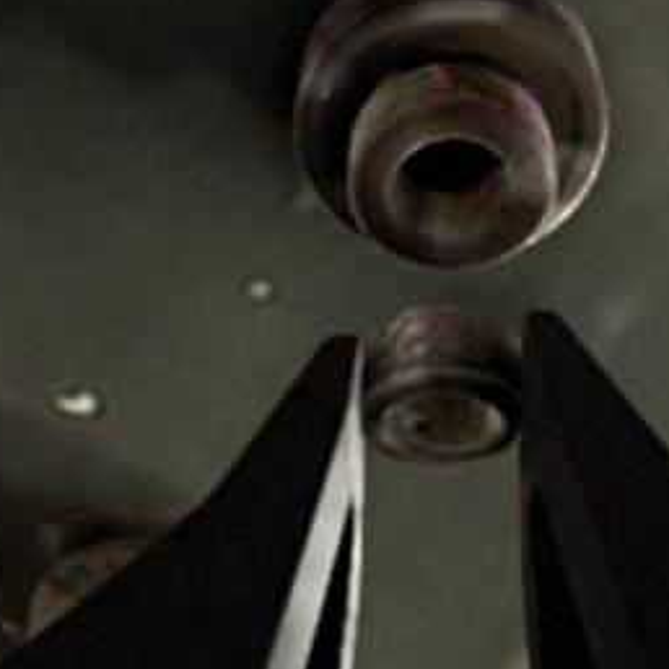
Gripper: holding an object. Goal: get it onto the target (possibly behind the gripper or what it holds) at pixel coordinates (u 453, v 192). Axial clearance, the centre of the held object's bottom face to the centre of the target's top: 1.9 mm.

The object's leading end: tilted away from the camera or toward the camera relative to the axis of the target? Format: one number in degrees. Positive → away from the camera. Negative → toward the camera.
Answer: -12

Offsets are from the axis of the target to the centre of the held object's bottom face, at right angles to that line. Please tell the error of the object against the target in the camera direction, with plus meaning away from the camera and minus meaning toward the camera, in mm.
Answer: +17 mm

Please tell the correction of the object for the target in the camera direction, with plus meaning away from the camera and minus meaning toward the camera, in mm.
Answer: -17 mm

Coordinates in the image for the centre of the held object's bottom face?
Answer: (441, 352)

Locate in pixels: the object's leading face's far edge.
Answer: (443, 399)

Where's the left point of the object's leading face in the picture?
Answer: (357, 353)

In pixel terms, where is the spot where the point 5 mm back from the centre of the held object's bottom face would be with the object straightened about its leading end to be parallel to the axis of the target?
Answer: (442, 387)

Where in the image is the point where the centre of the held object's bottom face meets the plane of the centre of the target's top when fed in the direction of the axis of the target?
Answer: (440, 339)
